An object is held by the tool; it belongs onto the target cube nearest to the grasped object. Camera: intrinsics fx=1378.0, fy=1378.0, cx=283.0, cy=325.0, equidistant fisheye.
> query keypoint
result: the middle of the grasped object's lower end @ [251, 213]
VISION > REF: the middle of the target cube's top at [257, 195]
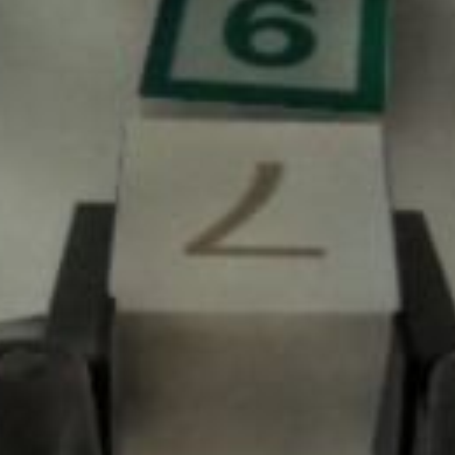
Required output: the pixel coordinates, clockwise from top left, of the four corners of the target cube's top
[133, 95], [386, 113], [367, 284], [143, 267]

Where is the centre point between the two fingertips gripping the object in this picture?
[249, 279]

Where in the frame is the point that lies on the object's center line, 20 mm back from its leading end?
[251, 335]

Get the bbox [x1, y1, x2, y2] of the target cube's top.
[133, 95, 386, 284]

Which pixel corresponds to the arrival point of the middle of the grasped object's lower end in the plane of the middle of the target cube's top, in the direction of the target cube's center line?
[255, 181]

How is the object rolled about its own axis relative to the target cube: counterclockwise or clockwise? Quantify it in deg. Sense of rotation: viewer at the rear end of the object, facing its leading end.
0°

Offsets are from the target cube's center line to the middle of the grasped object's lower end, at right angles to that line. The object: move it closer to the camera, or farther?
Farther

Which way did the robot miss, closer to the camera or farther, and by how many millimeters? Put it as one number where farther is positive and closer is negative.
-2 mm

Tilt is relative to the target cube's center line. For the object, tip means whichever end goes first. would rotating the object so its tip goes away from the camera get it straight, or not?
no

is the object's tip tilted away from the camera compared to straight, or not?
yes

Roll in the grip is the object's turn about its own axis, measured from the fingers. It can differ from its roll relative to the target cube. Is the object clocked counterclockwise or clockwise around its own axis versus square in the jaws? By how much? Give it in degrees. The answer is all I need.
counterclockwise, 1°

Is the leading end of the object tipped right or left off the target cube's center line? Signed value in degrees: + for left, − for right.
5

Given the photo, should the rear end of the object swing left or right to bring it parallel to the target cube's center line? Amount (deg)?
left, 5°

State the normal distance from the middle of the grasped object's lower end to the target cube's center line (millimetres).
2 mm
